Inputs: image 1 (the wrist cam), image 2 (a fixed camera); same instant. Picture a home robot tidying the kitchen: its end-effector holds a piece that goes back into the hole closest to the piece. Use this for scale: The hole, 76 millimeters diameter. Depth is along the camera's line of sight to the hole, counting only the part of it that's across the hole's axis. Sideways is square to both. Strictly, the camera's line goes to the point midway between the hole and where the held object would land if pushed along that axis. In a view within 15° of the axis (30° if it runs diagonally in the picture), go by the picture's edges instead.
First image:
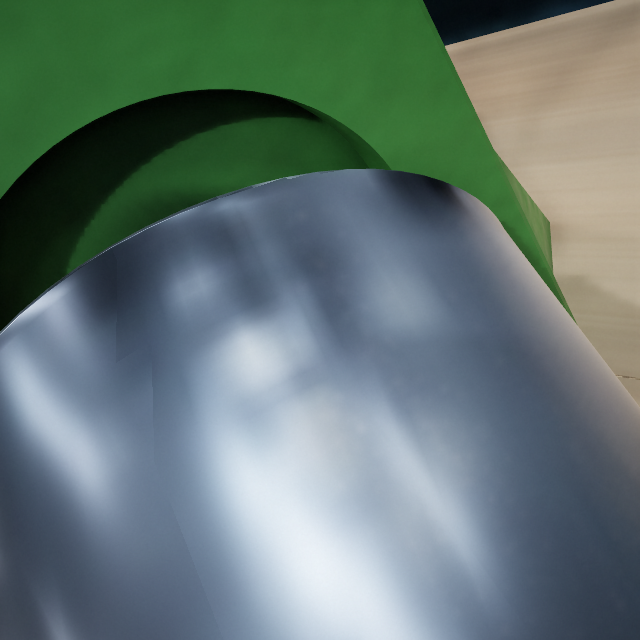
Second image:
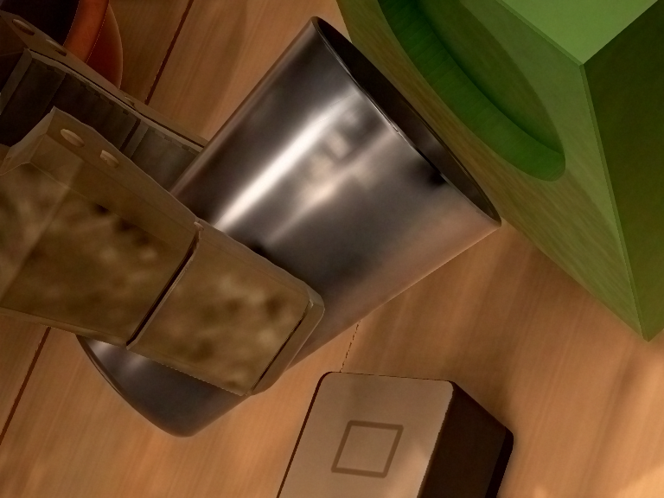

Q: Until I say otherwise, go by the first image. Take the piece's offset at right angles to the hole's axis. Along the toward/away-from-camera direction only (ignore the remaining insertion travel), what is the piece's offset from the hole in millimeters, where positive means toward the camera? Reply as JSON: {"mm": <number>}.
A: {"mm": -1}

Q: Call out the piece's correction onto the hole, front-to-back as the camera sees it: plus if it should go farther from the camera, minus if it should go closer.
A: -1 mm

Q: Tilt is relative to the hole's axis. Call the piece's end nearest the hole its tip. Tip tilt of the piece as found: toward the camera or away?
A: As found, the tip is tilted 19.2° toward the camera.

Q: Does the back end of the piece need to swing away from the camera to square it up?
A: No

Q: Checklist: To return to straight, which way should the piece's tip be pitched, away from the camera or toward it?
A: The tip should be pitched 19.2° away from the camera.
